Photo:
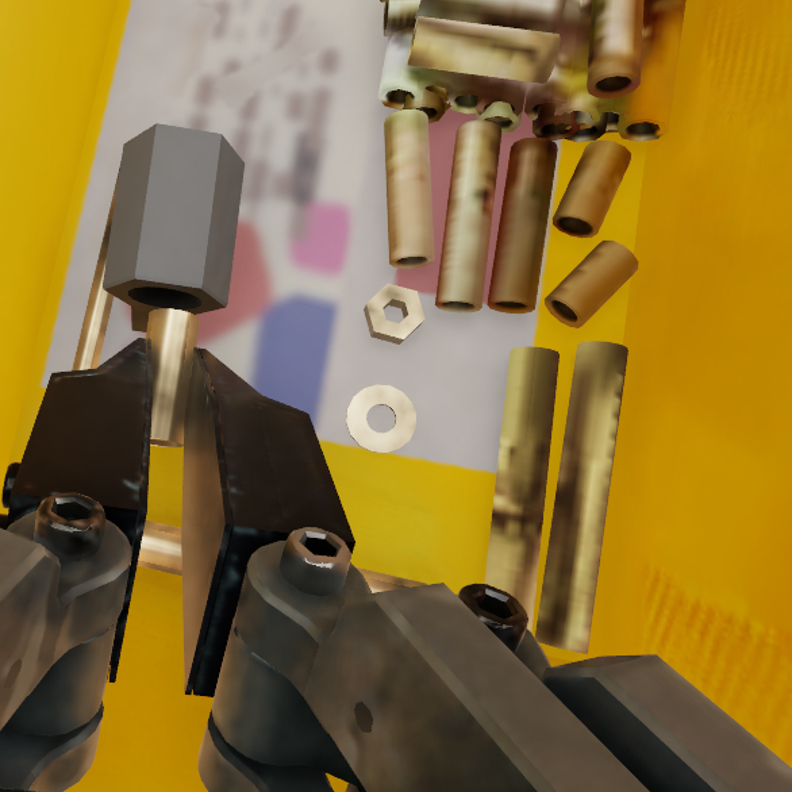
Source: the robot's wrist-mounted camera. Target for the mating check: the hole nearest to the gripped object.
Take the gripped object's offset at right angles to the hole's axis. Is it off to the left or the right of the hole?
right

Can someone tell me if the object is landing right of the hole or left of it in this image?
It's landing right of it.

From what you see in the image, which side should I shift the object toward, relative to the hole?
The left

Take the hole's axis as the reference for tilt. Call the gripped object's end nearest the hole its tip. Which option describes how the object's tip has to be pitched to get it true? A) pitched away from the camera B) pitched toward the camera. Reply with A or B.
B
